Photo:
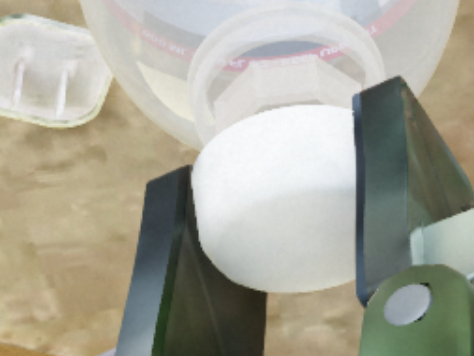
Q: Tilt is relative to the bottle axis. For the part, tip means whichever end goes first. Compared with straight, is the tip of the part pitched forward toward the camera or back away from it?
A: The tip is pitched forward toward the camera.
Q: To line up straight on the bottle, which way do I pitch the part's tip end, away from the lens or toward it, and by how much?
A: Away from the lens, 14°
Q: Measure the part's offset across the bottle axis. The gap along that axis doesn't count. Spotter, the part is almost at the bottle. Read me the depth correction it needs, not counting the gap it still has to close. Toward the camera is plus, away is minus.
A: -2.2 mm
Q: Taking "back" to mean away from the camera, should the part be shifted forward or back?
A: back
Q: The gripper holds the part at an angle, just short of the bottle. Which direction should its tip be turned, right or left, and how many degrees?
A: Right, 2 degrees
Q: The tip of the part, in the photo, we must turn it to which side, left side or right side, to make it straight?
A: right
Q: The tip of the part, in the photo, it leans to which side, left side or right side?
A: left
